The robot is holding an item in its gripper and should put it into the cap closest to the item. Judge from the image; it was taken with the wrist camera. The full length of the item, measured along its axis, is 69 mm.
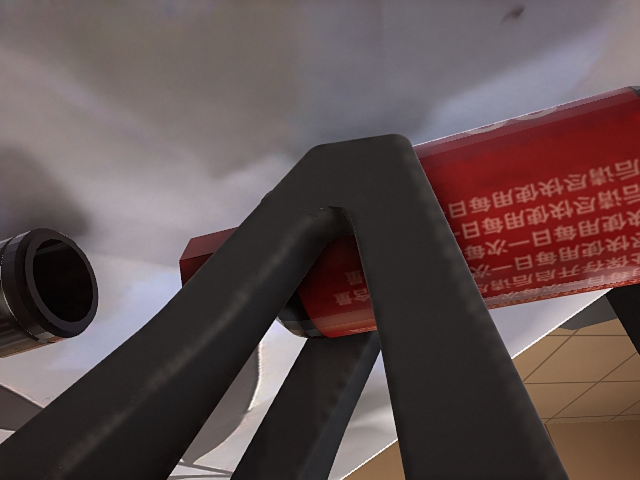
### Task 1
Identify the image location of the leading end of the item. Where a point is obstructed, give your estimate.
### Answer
(205, 282)
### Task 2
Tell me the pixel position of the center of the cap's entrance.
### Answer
(64, 280)
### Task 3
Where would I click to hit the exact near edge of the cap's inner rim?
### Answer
(35, 287)
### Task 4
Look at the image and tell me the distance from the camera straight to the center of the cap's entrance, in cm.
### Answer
10.3 cm
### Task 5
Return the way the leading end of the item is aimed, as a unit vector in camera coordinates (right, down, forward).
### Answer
[-0.93, 0.22, 0.30]
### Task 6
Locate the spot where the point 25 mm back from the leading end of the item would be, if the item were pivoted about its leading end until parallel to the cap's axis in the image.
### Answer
(347, 238)
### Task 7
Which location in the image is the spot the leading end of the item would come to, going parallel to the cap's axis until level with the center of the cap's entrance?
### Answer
(78, 321)
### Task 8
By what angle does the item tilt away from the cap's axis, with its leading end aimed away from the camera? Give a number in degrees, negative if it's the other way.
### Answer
8
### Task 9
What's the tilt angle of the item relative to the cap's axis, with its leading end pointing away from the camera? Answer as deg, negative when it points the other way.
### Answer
8
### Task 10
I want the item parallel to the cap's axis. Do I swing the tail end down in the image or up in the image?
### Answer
up
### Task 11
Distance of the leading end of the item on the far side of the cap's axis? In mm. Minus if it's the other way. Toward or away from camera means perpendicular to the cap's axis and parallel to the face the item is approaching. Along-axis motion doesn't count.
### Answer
0.2
